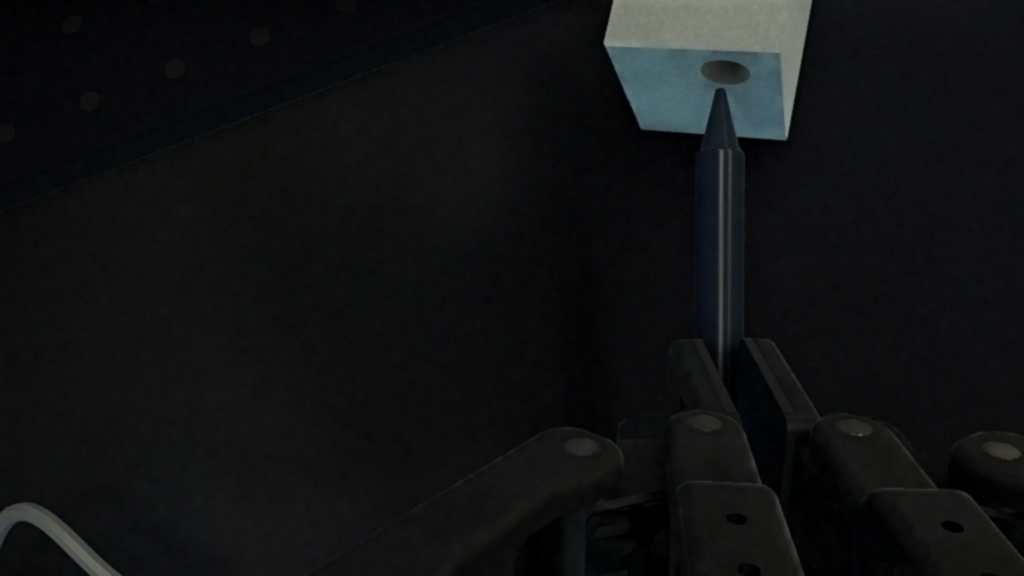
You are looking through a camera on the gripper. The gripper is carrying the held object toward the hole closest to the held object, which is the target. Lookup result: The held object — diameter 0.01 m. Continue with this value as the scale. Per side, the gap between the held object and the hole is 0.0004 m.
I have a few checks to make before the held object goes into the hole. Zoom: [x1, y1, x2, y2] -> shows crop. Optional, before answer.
[530, 0, 870, 340]
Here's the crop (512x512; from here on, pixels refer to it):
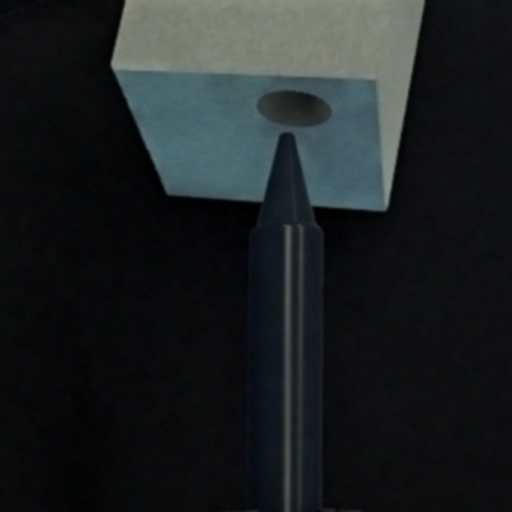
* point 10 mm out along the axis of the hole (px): (281, 171)
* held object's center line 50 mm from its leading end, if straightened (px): (218, 474)
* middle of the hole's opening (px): (293, 109)
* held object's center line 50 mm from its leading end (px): (283, 487)
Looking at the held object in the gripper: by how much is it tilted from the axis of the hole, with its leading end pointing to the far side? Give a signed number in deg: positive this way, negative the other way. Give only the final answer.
-6
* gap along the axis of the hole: 7.2 mm
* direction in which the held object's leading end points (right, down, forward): [0.04, -0.99, 0.12]
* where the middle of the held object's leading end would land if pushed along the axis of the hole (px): (295, 88)
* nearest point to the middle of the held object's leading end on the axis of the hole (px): (285, 153)
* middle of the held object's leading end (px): (286, 133)
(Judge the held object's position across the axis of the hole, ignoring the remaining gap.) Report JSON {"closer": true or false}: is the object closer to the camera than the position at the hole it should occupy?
{"closer": true}
